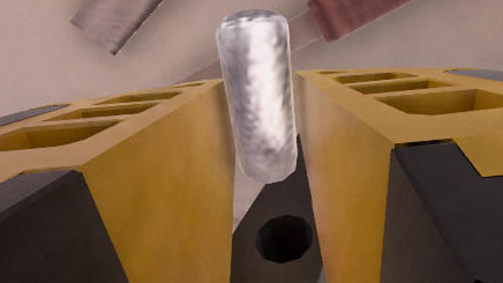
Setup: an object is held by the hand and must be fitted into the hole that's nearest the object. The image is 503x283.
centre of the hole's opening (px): (284, 237)
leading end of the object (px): (269, 167)
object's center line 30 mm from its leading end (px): (255, 53)
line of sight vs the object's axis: 48°
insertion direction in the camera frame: [0.16, 0.88, 0.45]
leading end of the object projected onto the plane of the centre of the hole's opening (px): (281, 221)
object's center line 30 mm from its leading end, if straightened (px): (243, 51)
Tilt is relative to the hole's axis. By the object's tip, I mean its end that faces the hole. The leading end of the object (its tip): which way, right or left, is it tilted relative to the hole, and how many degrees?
Left, 4°
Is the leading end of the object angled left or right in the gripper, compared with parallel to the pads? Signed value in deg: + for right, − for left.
0
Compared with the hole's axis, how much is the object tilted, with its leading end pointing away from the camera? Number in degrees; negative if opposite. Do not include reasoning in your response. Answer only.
4
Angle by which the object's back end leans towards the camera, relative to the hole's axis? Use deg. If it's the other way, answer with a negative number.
4
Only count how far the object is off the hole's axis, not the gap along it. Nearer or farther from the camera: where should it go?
nearer
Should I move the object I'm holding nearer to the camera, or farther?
I should move it nearer.
